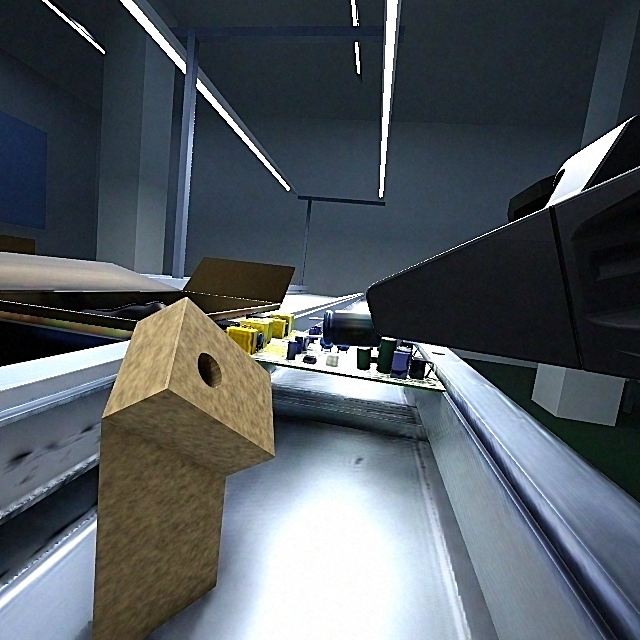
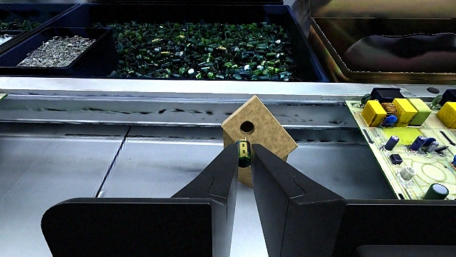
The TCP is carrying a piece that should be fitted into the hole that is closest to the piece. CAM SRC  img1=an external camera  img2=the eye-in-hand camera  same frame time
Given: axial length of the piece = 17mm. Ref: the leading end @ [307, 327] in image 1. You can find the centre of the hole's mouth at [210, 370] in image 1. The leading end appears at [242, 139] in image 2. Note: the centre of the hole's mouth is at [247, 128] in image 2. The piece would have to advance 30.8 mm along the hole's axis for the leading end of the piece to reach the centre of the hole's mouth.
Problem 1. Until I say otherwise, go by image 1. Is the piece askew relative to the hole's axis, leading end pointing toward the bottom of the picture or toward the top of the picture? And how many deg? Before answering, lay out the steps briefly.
Leading end at [307, 327]
10 mm back along its center line: [349, 328]
If it were straight, that would be at [345, 310]
The difference has a component of 18.7 px toward the bottom of the picture
At about 4.26 px/mm, that's 18.7 / 4.26 = 4.4 mm
Its back end leans asin(4.4 / 10) = 26° that way, so its leading end points toward the top of the picture
Final answer: 26° up
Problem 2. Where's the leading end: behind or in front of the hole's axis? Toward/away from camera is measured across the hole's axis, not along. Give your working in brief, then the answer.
Leading end at [307, 327], hole at [210, 370]
Gap along the axis ≈ 30.8 mm
Pushed straight in, it lands at [202, 375]
Its miss has a component of 8.7 px toward the viewer
Scale that way ≈ 2.18 px/mm
Offset = 8.7 / 2.18 = 4.0 mm
Final answer: In front
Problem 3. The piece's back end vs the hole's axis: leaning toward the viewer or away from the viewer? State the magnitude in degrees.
3° away
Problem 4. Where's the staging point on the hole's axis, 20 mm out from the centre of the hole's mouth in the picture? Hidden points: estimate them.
[273, 341]
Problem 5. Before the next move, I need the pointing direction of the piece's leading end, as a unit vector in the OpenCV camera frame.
[-0.99, -0.03, 0.14]
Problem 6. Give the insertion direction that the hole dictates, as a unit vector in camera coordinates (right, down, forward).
[-0.89, 0.41, 0.20]
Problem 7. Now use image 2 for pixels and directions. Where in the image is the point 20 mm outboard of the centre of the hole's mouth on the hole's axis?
[248, 134]
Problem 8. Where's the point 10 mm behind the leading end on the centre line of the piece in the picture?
[243, 152]
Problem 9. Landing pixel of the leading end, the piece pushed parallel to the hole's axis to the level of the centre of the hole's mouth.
[241, 128]
